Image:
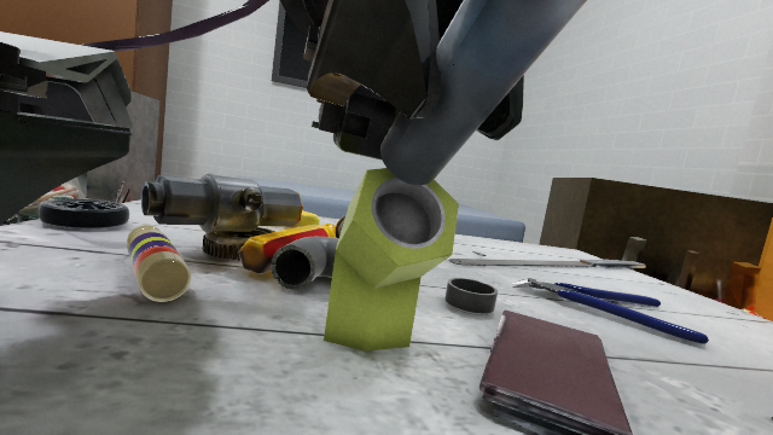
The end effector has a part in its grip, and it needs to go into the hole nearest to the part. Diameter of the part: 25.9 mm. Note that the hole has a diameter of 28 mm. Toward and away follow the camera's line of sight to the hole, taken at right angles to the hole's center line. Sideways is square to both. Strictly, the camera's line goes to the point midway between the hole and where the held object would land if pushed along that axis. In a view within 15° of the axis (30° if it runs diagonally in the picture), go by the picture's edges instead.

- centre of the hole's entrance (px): [409, 211]
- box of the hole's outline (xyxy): [375, 180, 441, 244]
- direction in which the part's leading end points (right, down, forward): [-0.37, 0.47, 0.80]
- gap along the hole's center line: 6 mm
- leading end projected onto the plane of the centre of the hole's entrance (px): [404, 166]
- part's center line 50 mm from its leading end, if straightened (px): [471, 65]

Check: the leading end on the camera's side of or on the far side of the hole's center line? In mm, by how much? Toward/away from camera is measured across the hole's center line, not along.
far side, 17 mm

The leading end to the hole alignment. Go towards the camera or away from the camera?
towards

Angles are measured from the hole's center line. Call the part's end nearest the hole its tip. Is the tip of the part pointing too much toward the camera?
Yes

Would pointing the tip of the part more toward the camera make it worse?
Yes
